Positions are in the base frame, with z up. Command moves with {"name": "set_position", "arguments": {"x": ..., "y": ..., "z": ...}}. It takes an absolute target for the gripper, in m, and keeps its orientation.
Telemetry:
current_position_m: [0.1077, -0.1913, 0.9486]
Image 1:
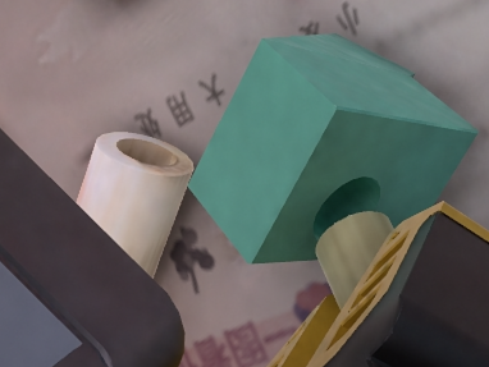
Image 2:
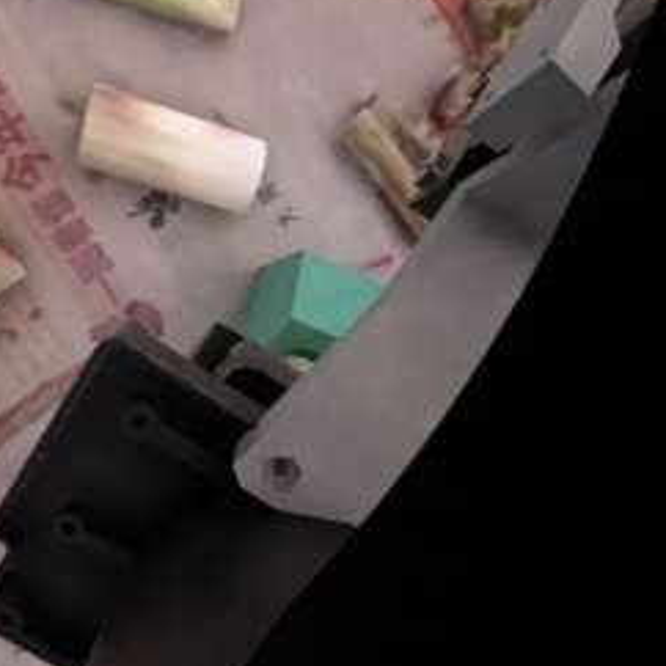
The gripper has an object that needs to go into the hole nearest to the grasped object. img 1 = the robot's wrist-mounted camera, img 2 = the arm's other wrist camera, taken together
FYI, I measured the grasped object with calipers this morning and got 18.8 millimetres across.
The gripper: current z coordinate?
0.9486
